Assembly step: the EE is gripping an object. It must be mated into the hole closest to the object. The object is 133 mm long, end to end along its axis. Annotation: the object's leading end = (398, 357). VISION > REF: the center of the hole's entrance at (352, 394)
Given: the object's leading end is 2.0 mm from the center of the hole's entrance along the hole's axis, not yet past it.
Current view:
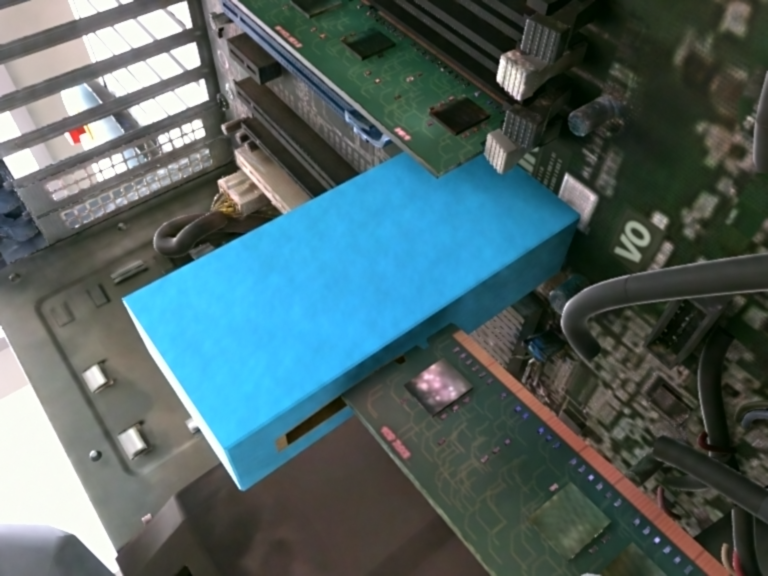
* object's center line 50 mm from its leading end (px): (572, 538)
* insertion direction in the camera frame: [-0.62, -0.64, 0.46]
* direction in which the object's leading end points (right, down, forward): [-0.60, -0.58, 0.56]
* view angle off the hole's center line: 68 deg
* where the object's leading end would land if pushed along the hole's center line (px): (393, 351)

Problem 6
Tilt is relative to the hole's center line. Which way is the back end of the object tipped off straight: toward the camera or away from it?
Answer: The back end is tipped toward the camera.

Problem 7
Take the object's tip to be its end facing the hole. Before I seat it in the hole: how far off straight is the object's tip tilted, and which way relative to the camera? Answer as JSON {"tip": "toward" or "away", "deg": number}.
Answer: {"tip": "away", "deg": 7}

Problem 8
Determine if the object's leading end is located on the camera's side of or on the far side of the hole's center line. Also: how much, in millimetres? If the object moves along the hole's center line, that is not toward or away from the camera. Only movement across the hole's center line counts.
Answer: camera's side, 2.9 mm

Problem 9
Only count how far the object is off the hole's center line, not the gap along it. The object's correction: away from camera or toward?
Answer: Away from the camera.
